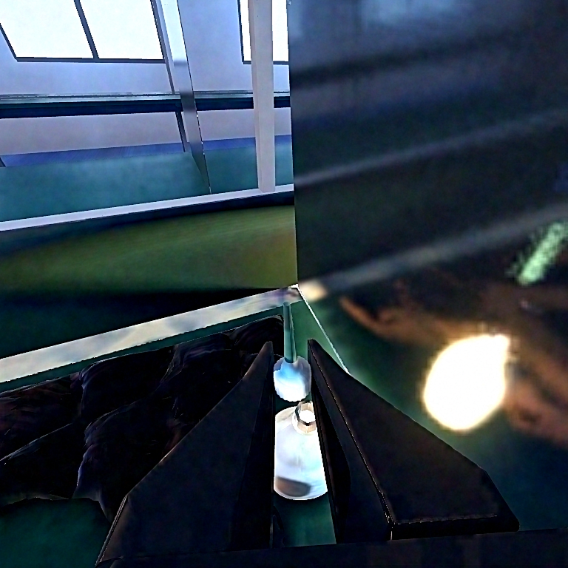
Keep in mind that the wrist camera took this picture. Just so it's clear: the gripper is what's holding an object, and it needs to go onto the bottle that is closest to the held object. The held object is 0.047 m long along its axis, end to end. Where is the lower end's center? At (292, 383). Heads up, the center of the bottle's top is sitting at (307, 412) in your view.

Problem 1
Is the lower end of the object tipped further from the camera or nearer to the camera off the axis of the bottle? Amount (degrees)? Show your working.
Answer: Lower end at (292, 383)
30 mm back along its center line: (289, 337)
If it were straight, that would be at (295, 339)
The difference has a component of 1.0 px further from the camera
At about 2.21 px/mm, that's 1.0 / 2.21 = 0.5 mm
Its top leans asin(0.5 / 30) = 1° that way, so its lower end points nearer to the camera
=> Nearer, 1°
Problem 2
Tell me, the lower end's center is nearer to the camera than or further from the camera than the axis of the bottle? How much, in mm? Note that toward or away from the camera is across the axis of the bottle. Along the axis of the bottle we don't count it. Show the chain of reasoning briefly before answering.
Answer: Lower end at (292, 383), bottle at (307, 412)
Gap along the axis ≈ 20.5 mm
Pushed straight on, it lands at (291, 406)
Its miss has a component of 3.7 px further from the camera
Scale that way ≈ 2.1 px/mm
Offset = 3.7 / 2.1 = 1.8 mm
=> Further, 1.8 mm
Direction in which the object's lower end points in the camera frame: [0.06, 0.79, 0.61]
